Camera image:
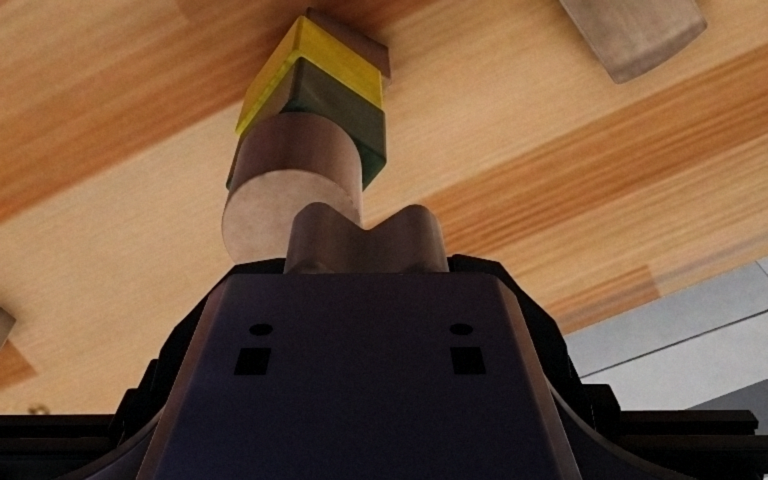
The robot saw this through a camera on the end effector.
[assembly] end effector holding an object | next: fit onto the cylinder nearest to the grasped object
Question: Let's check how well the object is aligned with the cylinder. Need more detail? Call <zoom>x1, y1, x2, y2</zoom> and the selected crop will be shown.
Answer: <zoom>100, 10, 570, 480</zoom>
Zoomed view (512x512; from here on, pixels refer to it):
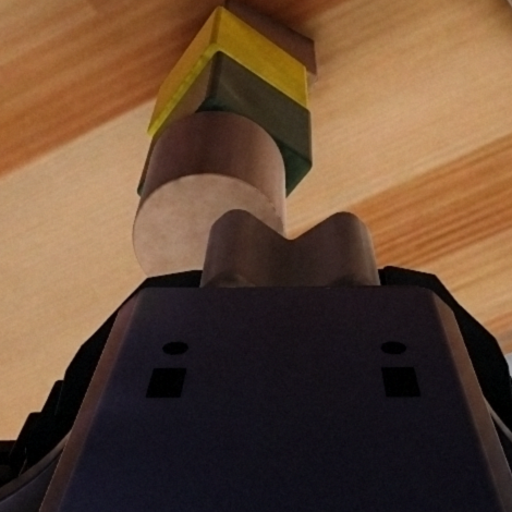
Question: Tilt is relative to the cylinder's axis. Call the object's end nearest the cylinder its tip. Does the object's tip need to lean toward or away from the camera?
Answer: It needs to lean toward the camera.
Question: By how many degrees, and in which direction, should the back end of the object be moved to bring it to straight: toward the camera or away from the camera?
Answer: 7°, away from the camera
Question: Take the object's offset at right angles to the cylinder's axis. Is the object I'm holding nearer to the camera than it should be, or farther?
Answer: It's nearer than it should be.
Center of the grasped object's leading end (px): (289, 283)
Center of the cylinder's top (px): (209, 243)
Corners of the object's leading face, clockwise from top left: (209, 207), (372, 211), (363, 353), (210, 350)
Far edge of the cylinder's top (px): (206, 307)
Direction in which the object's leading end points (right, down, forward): [-0.02, -0.41, 0.91]
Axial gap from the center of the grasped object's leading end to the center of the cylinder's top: 21.8 mm
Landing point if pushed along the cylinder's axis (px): (289, 218)
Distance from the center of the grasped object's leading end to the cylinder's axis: 15.6 mm
